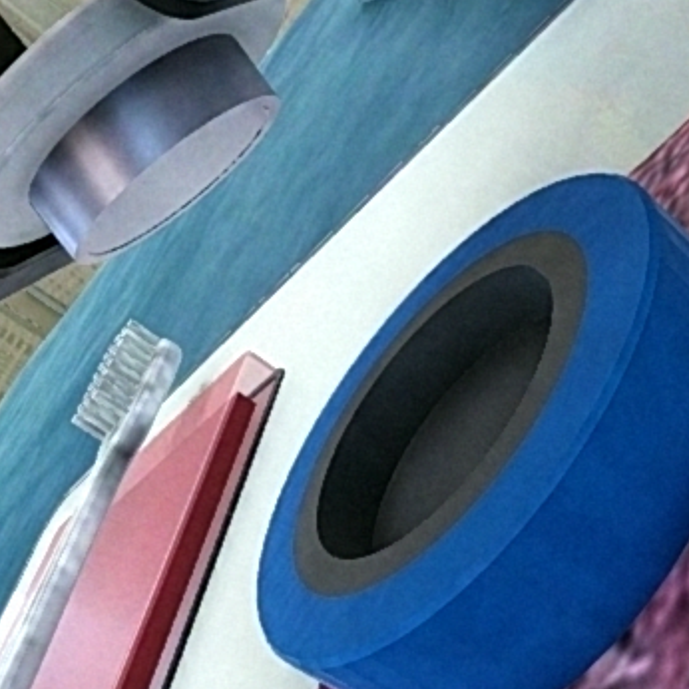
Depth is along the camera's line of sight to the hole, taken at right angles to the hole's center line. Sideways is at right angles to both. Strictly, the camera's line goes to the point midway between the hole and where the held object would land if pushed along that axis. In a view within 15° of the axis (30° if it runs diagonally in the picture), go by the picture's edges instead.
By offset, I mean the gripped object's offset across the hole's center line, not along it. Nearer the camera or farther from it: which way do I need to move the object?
Farther from it.

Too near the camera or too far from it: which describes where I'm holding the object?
Too near the camera.

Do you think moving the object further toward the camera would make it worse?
Yes

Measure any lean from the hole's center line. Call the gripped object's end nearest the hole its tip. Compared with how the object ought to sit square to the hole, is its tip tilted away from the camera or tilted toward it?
Toward it

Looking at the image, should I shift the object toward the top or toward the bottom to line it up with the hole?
Shift it toward the bottom of the image.

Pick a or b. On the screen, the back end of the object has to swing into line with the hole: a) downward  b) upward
a

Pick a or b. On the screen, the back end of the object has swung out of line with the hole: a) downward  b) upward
b

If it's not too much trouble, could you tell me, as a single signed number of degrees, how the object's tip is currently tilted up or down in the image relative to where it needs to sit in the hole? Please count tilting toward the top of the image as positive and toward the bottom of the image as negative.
-16.0°
